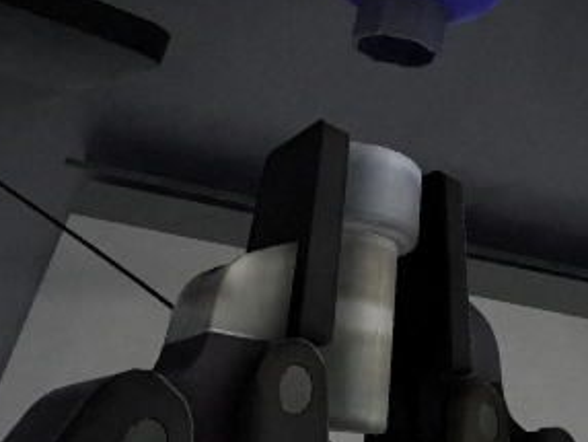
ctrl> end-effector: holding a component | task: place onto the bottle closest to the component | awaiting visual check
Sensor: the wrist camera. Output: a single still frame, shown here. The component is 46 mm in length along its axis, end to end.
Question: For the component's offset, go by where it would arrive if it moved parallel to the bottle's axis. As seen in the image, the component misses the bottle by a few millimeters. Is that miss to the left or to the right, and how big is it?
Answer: To the left, 3 mm
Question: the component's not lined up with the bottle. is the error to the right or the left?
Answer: to the left
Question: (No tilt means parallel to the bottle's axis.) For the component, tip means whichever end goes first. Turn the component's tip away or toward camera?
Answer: toward
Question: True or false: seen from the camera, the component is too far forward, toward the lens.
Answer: False
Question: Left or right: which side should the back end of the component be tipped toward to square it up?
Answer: Left
